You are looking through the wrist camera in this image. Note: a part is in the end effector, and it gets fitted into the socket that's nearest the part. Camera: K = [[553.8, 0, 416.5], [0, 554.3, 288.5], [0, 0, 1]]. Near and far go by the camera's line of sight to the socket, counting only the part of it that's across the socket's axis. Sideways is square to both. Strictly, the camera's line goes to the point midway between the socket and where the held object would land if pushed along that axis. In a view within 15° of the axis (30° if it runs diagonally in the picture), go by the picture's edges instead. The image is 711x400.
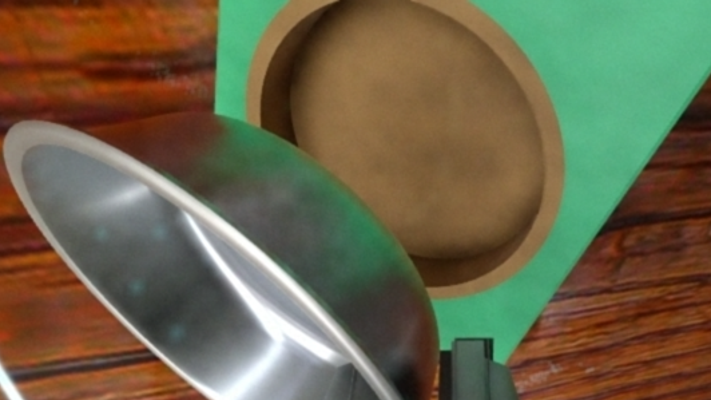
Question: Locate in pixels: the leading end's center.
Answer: (303, 255)
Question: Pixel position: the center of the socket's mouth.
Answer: (391, 164)
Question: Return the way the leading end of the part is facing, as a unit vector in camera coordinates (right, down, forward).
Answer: [0.52, -0.68, 0.51]
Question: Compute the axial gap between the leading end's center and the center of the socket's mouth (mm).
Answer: 38 mm
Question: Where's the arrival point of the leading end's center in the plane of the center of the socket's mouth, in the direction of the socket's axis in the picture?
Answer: (391, 162)
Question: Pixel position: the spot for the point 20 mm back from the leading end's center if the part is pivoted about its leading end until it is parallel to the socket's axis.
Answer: (233, 330)
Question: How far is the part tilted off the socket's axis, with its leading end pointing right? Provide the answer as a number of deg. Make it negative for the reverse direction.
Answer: 1
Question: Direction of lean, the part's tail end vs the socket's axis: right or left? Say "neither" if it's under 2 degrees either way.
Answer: neither
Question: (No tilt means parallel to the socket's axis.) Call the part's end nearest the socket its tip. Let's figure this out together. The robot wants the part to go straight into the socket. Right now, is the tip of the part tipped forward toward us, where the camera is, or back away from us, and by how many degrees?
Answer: Forward toward us, 15 degrees.
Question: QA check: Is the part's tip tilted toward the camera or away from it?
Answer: The tip is tilted 15° toward the camera.
